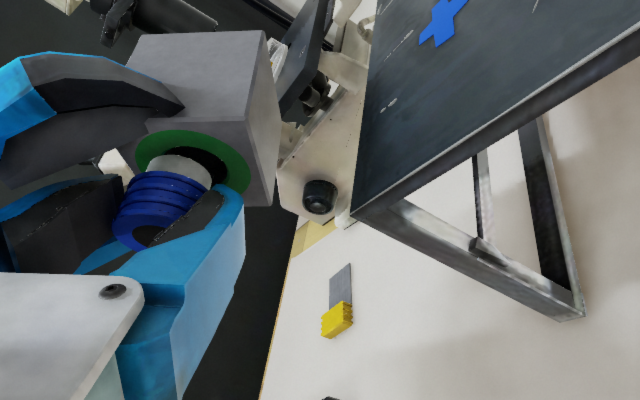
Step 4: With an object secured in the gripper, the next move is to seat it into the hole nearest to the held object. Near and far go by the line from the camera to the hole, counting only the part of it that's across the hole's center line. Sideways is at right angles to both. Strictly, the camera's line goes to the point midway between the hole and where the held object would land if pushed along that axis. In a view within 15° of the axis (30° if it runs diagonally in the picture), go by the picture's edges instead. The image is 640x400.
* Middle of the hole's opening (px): (194, 169)
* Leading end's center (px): (180, 174)
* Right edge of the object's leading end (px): (211, 183)
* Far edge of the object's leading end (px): (176, 190)
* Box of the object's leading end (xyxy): [148, 153, 211, 192]
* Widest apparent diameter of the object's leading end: 65 px
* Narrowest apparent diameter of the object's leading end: 36 px
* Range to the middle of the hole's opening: 21.3 cm
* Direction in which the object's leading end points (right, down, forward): [0.05, -0.81, 0.59]
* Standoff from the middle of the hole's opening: 1.3 mm
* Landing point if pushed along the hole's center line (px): (181, 172)

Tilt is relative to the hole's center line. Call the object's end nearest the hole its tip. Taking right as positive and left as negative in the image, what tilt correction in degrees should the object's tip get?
-1.7°

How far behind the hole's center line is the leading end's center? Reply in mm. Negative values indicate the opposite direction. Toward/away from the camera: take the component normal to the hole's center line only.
+5.1

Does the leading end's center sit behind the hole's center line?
Yes

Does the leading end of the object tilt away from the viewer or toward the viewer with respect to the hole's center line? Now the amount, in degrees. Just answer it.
0.3° away
